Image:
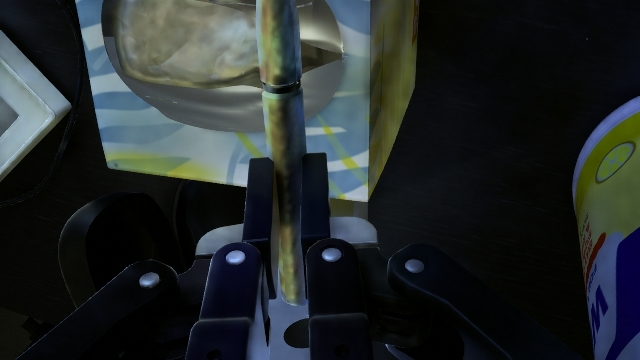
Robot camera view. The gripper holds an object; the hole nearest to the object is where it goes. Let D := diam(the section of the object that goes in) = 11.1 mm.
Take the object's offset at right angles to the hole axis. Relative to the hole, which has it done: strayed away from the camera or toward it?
toward
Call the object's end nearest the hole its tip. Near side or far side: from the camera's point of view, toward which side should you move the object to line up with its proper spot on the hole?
Far side
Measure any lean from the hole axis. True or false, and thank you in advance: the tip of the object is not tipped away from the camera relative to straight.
False
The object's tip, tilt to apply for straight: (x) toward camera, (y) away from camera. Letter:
x
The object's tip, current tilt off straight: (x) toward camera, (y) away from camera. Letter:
y
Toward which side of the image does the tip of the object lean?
Left
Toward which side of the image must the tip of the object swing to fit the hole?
Right
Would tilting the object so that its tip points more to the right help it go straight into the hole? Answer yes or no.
yes
